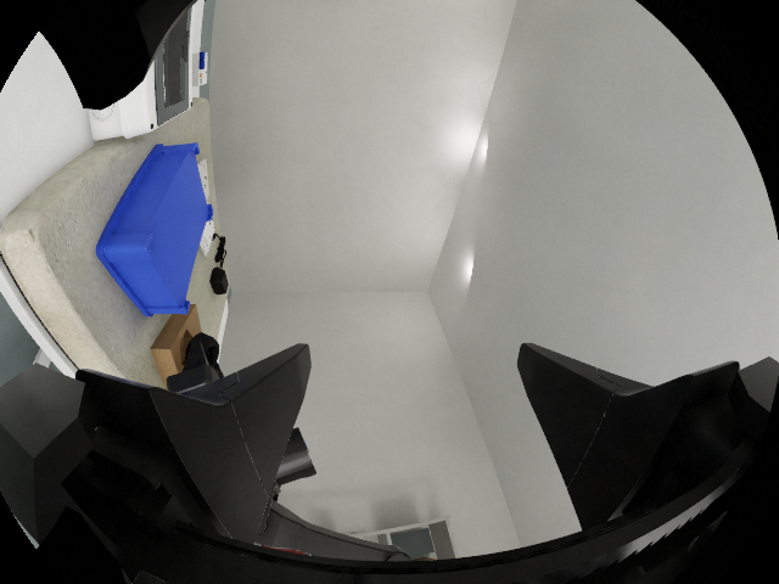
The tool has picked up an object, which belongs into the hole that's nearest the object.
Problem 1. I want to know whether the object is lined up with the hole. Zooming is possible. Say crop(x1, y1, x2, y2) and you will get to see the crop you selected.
crop(140, 280, 270, 410)
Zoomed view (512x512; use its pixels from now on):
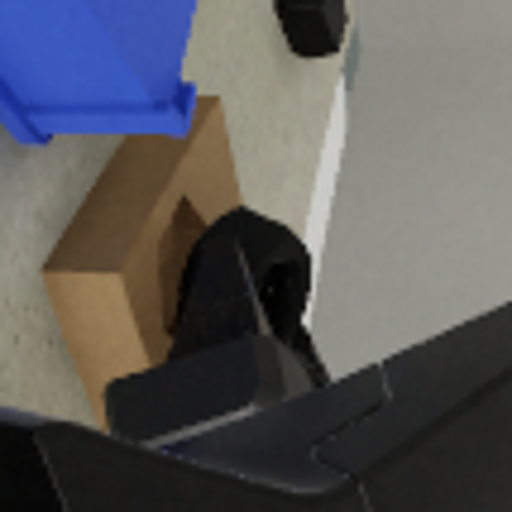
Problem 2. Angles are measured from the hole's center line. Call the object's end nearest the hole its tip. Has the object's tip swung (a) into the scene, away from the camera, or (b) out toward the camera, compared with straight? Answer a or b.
a
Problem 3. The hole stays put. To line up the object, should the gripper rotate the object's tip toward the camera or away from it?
Rotate the tip 13.0° toward the camera.
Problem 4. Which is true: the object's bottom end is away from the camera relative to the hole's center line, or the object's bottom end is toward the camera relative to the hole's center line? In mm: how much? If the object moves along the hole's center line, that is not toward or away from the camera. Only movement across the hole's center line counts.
Unclear from this view: somewhere between 4 mm toward and 18 mm away. A closer look or another angle would help.
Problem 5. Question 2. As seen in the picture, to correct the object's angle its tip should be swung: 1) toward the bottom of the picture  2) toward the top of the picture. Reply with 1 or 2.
1
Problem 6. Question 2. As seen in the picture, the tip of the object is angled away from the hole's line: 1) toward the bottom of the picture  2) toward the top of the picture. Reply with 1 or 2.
2
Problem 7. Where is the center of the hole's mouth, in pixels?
(187, 277)
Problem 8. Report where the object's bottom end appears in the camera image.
(218, 276)
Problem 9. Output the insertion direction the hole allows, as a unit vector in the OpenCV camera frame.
[-0.96, 0.00, -0.27]
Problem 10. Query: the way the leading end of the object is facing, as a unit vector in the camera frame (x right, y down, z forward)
[-0.96, -0.29, 0.02]
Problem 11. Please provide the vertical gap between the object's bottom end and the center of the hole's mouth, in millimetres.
13 mm
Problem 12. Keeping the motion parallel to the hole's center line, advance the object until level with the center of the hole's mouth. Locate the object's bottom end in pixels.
(188, 275)
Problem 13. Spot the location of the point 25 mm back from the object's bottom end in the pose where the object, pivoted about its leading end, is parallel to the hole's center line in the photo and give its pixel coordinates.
(275, 277)
